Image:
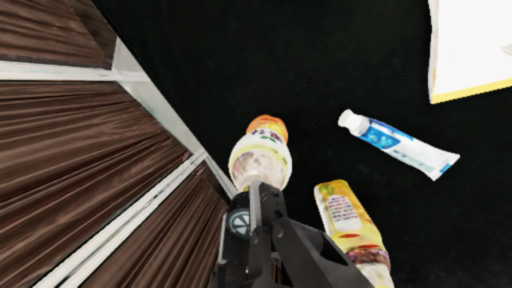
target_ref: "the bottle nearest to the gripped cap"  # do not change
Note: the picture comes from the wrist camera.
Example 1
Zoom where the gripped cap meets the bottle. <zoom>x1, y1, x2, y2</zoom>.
<zoom>210, 150, 310, 250</zoom>
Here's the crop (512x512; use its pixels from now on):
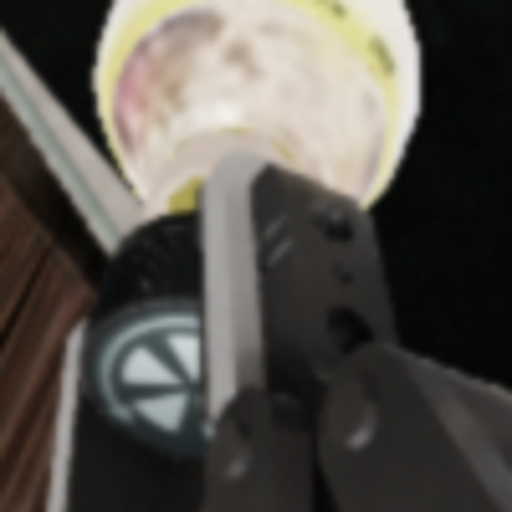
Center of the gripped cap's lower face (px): (213, 295)
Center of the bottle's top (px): (222, 238)
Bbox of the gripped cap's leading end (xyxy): [106, 209, 322, 372]
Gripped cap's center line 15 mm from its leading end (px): (194, 380)
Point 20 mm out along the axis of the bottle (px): (203, 323)
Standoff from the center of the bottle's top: 10.5 mm
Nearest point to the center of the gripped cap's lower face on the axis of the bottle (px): (213, 280)
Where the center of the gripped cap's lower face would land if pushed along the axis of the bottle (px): (222, 252)
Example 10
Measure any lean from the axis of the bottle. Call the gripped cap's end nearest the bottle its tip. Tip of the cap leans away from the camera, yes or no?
No
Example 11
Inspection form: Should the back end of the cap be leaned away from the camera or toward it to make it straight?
The back end should be leaned 9° toward the camera.
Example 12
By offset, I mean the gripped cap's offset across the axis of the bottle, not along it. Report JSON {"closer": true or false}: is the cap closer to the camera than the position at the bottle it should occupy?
{"closer": false}
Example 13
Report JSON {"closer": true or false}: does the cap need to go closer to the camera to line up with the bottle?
{"closer": true}
